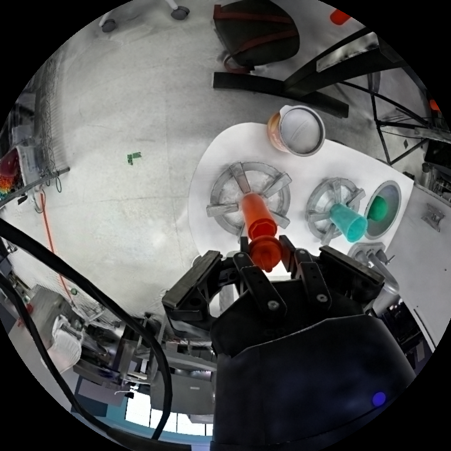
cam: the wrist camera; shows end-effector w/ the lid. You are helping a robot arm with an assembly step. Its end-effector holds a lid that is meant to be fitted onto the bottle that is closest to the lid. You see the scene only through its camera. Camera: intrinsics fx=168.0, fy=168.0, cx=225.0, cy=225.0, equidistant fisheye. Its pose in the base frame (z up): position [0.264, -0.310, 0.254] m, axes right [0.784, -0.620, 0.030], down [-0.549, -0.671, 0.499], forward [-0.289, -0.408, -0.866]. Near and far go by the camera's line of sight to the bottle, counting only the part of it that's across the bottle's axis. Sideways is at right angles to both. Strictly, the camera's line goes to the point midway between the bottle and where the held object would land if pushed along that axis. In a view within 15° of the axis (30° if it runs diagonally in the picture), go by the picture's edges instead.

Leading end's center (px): (264, 251)
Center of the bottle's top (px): (263, 233)
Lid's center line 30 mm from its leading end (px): (269, 268)
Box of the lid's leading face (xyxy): [246, 234, 282, 267]
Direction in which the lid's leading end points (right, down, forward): [0.06, -0.32, 0.95]
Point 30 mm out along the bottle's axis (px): (270, 249)
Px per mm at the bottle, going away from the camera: 0.7
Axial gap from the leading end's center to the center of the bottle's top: 33 mm
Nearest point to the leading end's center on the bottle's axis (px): (270, 251)
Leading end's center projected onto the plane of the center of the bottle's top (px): (258, 233)

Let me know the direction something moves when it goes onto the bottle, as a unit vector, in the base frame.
[0.00, 0.00, -1.00]

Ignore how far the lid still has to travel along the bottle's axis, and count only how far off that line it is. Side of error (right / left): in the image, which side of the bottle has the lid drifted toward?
Left

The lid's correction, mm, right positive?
6 mm

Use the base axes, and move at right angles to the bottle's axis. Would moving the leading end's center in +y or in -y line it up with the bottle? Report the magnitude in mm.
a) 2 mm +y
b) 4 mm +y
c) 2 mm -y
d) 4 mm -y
d

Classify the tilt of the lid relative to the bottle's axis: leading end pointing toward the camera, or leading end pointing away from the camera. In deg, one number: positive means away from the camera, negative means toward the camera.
+12

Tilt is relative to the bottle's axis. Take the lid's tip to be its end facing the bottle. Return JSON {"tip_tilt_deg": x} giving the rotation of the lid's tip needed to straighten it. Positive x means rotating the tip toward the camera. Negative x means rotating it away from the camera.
{"tip_tilt_deg": 12}

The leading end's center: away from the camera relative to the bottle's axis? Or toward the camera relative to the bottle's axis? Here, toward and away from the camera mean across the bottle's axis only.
Toward

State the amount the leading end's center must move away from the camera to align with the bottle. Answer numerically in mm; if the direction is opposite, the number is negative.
+3

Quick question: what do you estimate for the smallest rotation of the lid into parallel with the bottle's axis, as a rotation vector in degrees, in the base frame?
[12, -3, 0]
